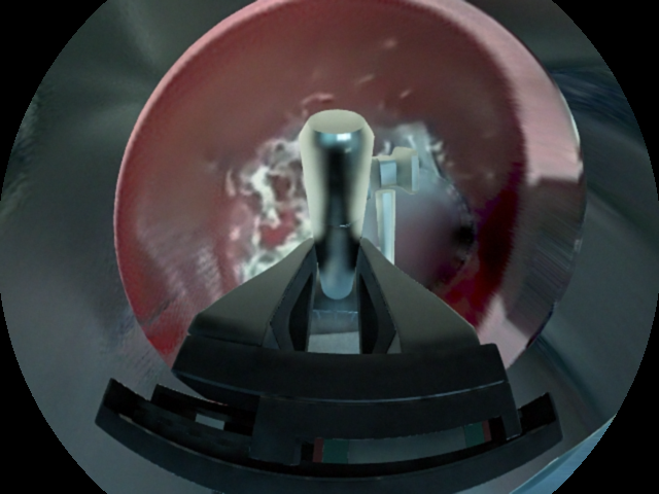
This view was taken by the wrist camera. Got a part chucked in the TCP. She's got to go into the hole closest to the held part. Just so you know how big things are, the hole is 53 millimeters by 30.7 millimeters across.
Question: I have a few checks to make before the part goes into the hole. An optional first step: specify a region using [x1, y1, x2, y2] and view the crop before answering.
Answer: [150, 70, 490, 410]
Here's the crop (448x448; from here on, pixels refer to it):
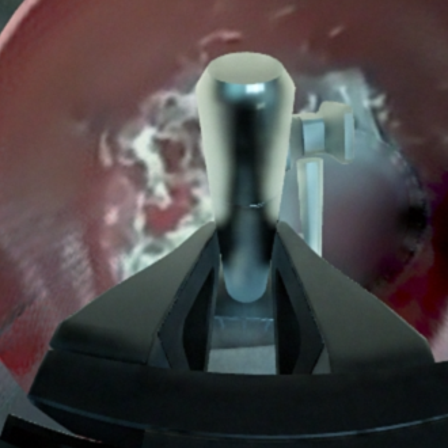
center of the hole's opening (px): (250, 323)
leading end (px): (246, 309)
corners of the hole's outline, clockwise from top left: (207, 303), (289, 297), (296, 342), (209, 349)
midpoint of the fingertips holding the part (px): (246, 234)
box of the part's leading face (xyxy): [201, 286, 288, 333]
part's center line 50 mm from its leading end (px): (246, 272)
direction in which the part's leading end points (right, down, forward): [0.03, 0.54, 0.84]
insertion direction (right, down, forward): [0.01, 0.58, 0.81]
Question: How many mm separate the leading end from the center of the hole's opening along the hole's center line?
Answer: Can't tell exactly from this far: roughly 9 to 29 mm. A closer look would settle it.
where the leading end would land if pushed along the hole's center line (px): (245, 322)
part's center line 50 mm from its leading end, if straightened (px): (248, 265)
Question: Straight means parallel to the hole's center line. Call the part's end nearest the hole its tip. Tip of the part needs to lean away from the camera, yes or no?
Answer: No
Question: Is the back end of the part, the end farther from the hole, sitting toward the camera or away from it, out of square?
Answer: Toward the camera
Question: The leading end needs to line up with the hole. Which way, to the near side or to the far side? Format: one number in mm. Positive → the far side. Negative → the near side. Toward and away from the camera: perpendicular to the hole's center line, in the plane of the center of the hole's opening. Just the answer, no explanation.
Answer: -0.3
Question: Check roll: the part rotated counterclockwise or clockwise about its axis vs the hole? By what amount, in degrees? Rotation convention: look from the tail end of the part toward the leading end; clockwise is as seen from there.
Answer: clockwise, 9 degrees
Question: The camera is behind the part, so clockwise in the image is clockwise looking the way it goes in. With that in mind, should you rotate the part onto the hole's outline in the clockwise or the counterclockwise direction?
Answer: Rotate it in the counterclockwise direction.
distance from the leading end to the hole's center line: 3.6 mm
